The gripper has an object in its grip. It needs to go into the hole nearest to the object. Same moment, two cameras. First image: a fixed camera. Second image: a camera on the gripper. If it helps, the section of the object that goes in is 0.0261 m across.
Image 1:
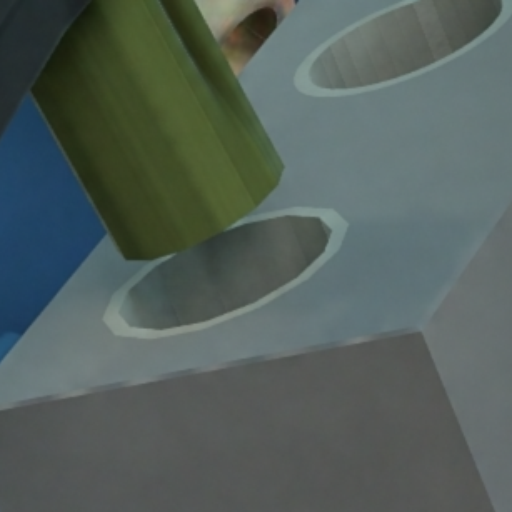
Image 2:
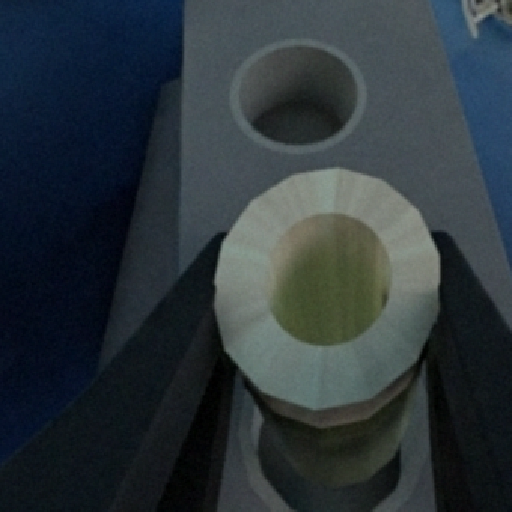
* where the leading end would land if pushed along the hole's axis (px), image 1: (226, 270)
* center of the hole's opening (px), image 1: (225, 271)
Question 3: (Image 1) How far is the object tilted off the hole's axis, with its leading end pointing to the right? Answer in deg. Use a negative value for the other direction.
5.8
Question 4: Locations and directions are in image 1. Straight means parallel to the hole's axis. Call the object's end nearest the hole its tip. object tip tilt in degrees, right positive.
5.8
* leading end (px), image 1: (200, 208)
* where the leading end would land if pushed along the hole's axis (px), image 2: (336, 413)
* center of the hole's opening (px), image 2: (336, 416)
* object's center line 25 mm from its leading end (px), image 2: (335, 362)
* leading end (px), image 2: (339, 398)
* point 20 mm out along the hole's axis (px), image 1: (171, 145)
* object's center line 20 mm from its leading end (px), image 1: (133, 87)
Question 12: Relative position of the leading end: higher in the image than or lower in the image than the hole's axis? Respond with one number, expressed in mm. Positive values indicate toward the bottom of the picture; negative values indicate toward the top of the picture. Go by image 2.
0
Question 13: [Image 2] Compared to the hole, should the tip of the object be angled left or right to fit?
Left.
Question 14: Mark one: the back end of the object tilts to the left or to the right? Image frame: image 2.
left
